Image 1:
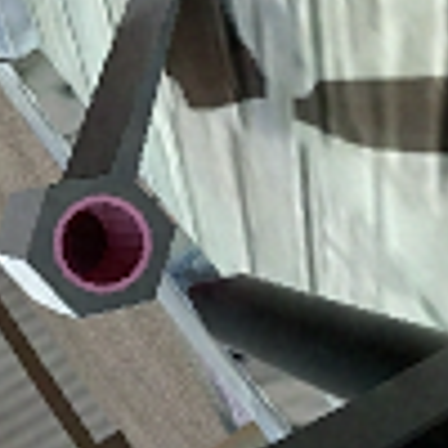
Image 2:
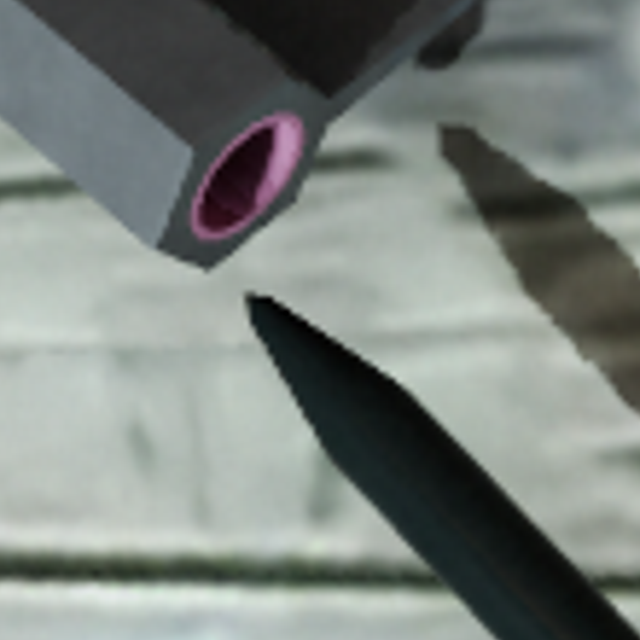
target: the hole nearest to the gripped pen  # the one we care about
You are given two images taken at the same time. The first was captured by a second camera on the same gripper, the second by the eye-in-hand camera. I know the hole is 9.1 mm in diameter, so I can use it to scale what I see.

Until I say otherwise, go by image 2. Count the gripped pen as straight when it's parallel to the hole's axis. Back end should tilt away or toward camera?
toward

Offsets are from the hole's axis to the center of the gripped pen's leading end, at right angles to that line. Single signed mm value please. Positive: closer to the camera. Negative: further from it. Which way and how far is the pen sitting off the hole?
-8.9

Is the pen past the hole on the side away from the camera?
Yes

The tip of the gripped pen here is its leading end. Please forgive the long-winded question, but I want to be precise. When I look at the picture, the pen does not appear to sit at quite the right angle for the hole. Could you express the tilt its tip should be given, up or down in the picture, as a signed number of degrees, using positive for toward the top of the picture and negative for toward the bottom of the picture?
-5°

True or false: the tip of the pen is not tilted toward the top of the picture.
False

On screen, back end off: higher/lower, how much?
Lower, 5°

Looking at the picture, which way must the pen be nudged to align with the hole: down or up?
Up

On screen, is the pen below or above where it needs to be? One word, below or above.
below
